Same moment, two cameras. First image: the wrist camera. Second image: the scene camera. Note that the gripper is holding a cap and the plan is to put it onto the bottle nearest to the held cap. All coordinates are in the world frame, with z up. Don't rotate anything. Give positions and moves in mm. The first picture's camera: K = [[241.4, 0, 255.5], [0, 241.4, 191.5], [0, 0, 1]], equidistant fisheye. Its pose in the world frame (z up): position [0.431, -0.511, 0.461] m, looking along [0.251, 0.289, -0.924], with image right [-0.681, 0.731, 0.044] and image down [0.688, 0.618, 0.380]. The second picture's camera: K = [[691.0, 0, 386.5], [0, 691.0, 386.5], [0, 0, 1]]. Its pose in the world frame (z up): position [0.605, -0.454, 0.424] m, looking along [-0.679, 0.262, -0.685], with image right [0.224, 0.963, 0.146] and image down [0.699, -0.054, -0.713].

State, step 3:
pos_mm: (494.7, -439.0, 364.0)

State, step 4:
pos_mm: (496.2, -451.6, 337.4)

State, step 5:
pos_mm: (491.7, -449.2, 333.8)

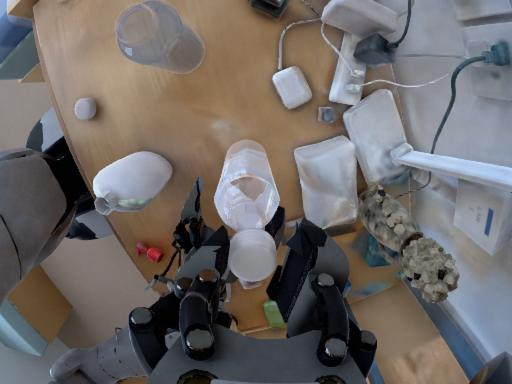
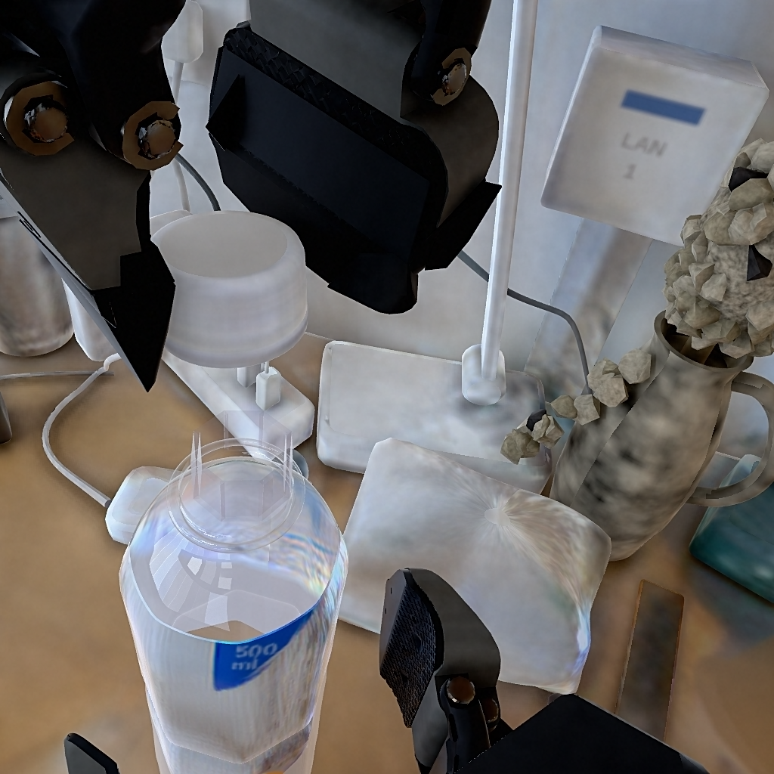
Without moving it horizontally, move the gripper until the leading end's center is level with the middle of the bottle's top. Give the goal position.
(491.7, -449.2, 298.5)
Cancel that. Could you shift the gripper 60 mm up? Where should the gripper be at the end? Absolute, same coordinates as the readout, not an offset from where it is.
(491.7, -449.2, 393.8)
